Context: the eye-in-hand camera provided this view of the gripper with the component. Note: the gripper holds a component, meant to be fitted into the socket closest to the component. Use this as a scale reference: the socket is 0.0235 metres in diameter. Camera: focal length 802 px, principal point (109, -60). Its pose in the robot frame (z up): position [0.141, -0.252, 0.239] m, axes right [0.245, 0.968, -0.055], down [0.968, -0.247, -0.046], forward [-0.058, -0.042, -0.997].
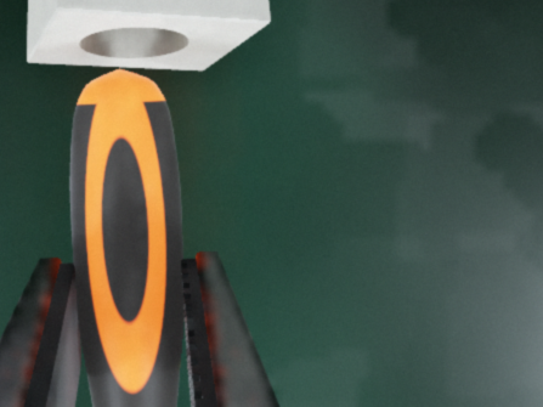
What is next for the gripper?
Swing the component's tail end 12° toward the camera, pivoting on its leading end. Shift the component 3.2 mm right and 2.8 mm away from the camera. Then slide it straight in.

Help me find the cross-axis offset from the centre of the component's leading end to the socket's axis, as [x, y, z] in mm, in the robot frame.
[1.7, 2.8, -2.7]

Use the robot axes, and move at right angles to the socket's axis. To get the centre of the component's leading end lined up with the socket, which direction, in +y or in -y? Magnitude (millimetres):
2.8 mm +y

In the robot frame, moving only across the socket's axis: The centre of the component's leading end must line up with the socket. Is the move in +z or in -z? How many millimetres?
2.7 mm -z

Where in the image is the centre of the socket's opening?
(134, 43)

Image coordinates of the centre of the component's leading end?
(119, 68)

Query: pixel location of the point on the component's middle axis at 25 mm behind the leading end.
(125, 193)

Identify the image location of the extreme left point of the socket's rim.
(79, 45)

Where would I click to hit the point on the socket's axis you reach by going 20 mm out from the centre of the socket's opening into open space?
(137, 138)

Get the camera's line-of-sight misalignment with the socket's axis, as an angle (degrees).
74

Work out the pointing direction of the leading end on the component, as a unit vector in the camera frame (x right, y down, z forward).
[-0.04, -0.98, 0.20]

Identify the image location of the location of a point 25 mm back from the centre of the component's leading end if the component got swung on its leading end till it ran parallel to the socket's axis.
(122, 193)

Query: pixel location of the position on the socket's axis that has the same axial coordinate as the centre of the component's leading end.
(135, 71)

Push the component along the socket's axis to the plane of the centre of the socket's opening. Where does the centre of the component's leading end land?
(118, 40)
